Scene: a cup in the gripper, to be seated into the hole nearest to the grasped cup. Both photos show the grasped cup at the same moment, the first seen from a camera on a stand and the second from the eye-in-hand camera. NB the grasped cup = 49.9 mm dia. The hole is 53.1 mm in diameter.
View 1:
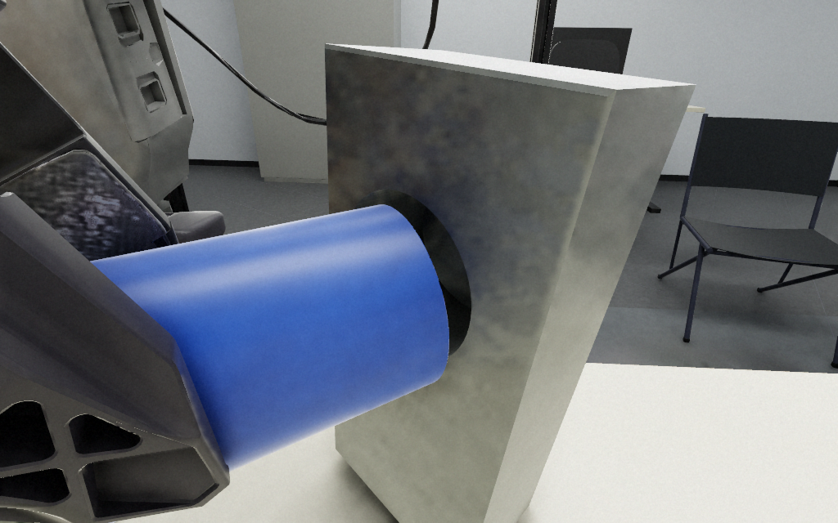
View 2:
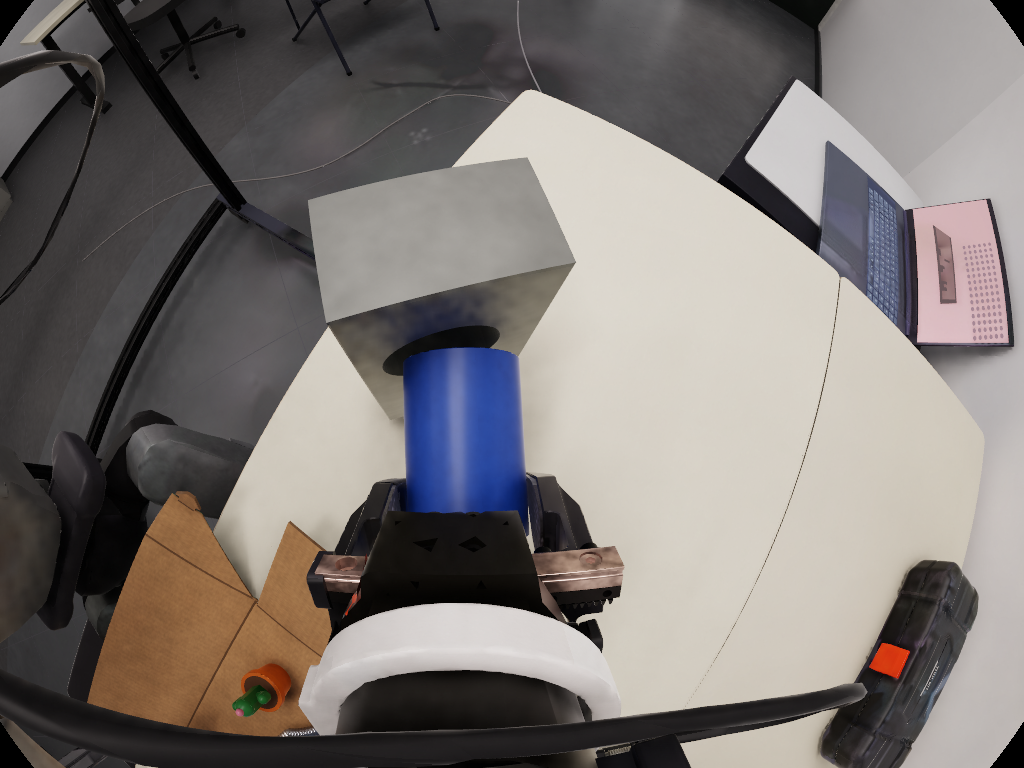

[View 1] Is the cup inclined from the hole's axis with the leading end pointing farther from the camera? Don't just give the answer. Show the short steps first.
If it were straight, the cup would be seen about 54° from end-on
It's seen about 68° from end-on
Its rear end leans 68 - 54 = 14° farther from the camera, so its leading end points closer to the camera
Final answer: no
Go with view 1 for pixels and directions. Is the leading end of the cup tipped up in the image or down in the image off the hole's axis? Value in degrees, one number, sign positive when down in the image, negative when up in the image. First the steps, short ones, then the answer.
Leading end at (399, 294)
50 mm back along its center line: (197, 357)
If it were straight, that would be at (210, 384)
The difference has a component of 31.1 px up in the image
At about 4.81 px/mm, that's 31.1 / 4.81 = 6.5 mm
Its rear end leans asin(6.5 / 50) = 7° that way, so its leading end points down in the image
Final answer: 7
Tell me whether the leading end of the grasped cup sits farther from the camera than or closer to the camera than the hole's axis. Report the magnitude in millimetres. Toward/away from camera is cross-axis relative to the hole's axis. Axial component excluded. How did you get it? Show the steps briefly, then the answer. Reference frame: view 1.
View 1: leading end at (399, 294), hole at (400, 278)
View 2: leading end at (461, 362), hole at (441, 352)
Let g be the gap along the axis, d the offset away from view 1's camera, and s the offset downward in view 1
s ≈ 4.0 mm
In view 1 it looks 2.0 mm out along the axis: 0.8 g + 0.6 d - 0.01 s = 2.0
In view 2 it looks 6.8 mm across the axis (right is positive): -0.8 d + 0.61 s = 6.8
Solving: g = 6.6 mm, d = -5.4 mm
Final answer: 5.4 mm closer
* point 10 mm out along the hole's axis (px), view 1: (374, 290)
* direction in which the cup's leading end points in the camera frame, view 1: [0.87, -0.24, 0.44]
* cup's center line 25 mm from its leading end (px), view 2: (463, 420)
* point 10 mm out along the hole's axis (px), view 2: (448, 374)
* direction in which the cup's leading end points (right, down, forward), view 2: [-0.06, -0.98, 0.17]
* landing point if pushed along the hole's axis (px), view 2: (456, 348)
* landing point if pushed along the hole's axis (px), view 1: (416, 286)
